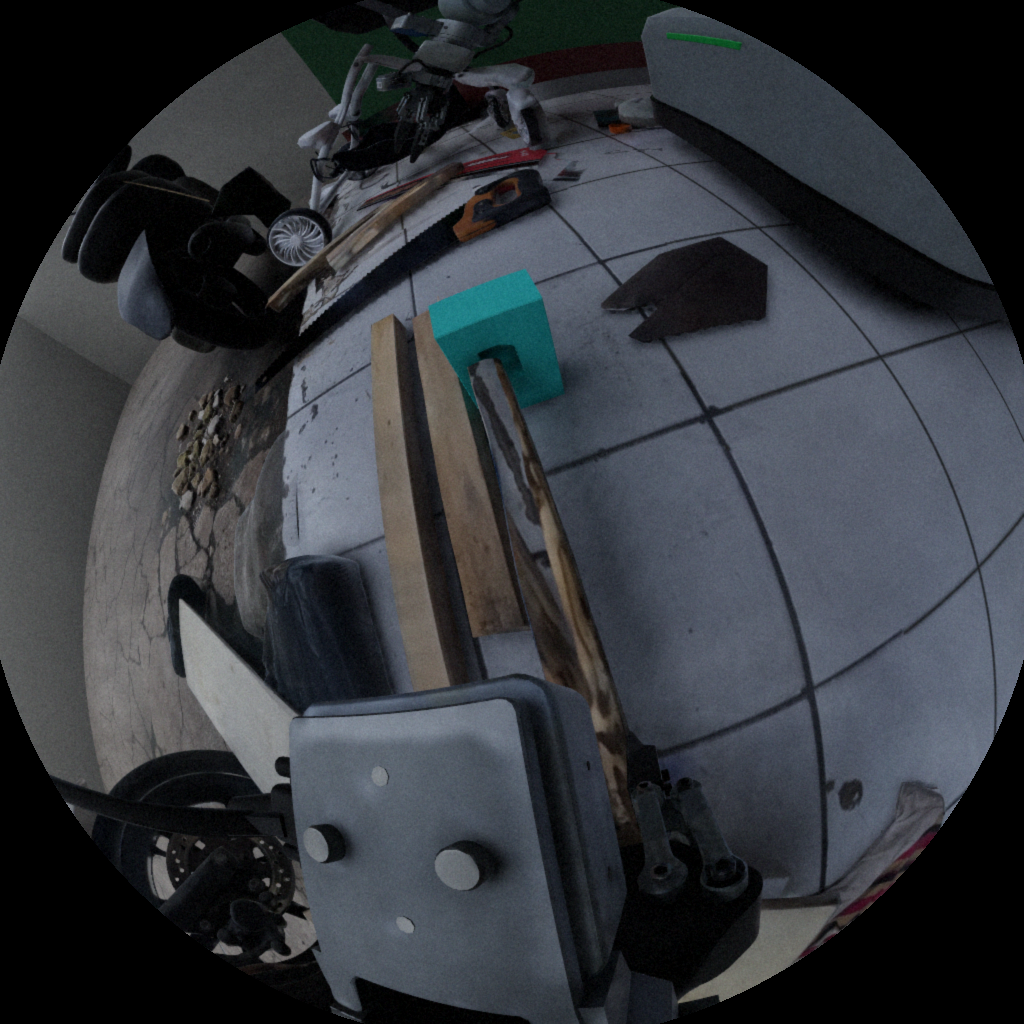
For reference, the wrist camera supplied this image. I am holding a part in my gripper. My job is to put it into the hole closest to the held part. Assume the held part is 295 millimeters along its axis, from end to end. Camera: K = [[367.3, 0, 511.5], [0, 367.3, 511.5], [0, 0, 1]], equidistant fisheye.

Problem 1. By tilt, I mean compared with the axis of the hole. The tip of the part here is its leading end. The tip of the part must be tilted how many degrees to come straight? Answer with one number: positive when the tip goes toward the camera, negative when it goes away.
-3°

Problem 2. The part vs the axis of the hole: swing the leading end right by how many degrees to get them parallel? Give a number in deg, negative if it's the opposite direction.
0

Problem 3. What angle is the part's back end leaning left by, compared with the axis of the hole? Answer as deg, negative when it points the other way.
0

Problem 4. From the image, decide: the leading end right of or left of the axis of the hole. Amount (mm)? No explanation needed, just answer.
Left, 9.4 mm
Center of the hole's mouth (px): (501, 365)
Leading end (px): (489, 375)
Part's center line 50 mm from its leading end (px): (510, 440)
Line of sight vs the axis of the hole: 47 degrees
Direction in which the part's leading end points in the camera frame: [-0.27, -0.91, 0.31]
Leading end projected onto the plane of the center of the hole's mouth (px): (487, 370)
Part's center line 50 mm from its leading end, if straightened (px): (509, 438)
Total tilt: 3 degrees
